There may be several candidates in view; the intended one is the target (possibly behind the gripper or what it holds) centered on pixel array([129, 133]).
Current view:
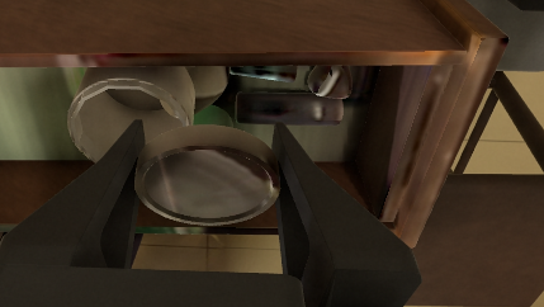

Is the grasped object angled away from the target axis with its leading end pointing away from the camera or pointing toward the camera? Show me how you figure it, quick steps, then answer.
If it were straight, the grasped object would be seen about 45° from end-on
It's seen about 55° from end-on
Its rear end leans 55 - 45 = 10° away from the camera, so its leading end points toward the camera
Answer: toward
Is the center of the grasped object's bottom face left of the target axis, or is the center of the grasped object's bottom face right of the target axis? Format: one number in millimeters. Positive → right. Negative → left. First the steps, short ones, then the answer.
Leading end at [207, 170], target at [129, 133]
Gap along the axis ≈ 13.6 mm
Pushed straight on, it lands at [207, 145]
Its miss has a component of 79.4 px right
Scale that way ≈ 2.5 px/mm
Offset = 79.4 / 2.5 = 31.8 mm
Answer: 31.8
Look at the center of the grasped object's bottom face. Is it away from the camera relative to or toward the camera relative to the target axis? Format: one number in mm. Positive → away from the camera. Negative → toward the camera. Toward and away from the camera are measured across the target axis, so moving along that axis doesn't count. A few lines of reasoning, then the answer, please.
Leading end at [207, 170], target at [129, 133]
Gap along the axis ≈ 13.6 mm
Pushed straight on, it lands at [207, 145]
Its miss has a component of 2.5 px away from the camera
Scale that way ≈ 1.88 px/mm
Offset = 2.5 / 1.88 = 1.3 mm
Answer: 1.3
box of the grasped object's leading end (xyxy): [137, 124, 278, 206]
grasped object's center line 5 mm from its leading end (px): [207, 181]
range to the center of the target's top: 17.3 cm
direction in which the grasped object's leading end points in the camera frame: [0.04, -0.73, 0.68]
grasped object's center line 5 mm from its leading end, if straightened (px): [207, 179]
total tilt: 10°
